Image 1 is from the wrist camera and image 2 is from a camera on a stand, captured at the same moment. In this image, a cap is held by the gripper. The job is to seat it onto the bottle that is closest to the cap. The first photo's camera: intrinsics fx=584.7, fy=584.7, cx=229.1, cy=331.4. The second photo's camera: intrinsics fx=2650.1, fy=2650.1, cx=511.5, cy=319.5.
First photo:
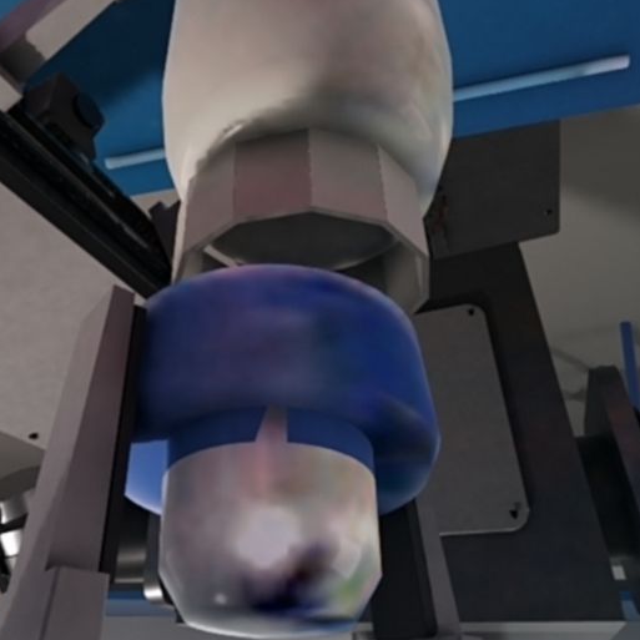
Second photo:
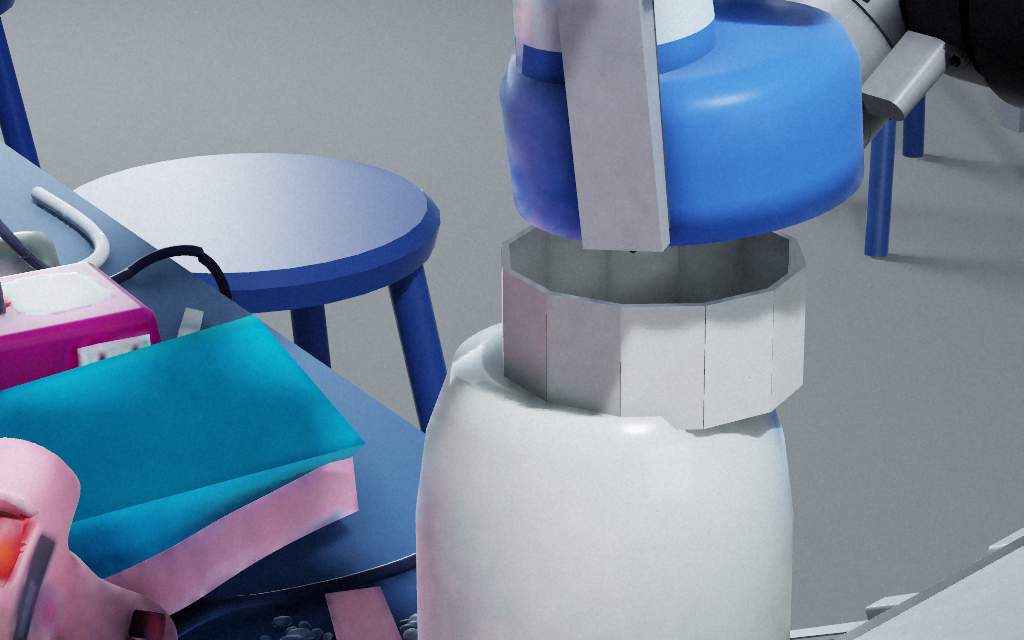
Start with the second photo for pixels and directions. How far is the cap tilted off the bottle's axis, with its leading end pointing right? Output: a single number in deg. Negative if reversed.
5

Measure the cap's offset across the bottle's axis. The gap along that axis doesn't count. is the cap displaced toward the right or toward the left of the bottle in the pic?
toward the right

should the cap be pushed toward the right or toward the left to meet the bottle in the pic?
toward the left

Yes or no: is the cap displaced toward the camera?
Yes

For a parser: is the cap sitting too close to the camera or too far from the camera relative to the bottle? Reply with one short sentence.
It is too close to the camera.

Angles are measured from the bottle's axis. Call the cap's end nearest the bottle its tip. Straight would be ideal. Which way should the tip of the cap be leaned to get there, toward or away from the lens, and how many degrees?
Toward the lens, 2°

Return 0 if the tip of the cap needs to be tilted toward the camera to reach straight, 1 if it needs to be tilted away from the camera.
0

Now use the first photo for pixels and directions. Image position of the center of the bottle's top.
(298, 295)

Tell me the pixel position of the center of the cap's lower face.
(266, 365)

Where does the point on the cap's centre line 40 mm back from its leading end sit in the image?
(268, 569)

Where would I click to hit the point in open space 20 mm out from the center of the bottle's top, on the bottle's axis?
(301, 380)

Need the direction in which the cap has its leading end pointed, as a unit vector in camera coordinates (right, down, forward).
[0.03, -0.80, 0.60]

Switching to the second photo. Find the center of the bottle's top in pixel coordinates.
(651, 253)

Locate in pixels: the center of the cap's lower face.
(688, 183)

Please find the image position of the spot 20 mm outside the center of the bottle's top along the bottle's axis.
(652, 144)

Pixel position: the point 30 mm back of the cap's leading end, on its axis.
(673, 14)

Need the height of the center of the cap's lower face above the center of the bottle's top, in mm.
15 mm

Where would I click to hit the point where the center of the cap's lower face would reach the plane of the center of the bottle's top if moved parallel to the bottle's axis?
(687, 263)

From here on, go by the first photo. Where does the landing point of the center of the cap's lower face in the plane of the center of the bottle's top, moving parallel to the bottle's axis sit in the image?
(266, 306)
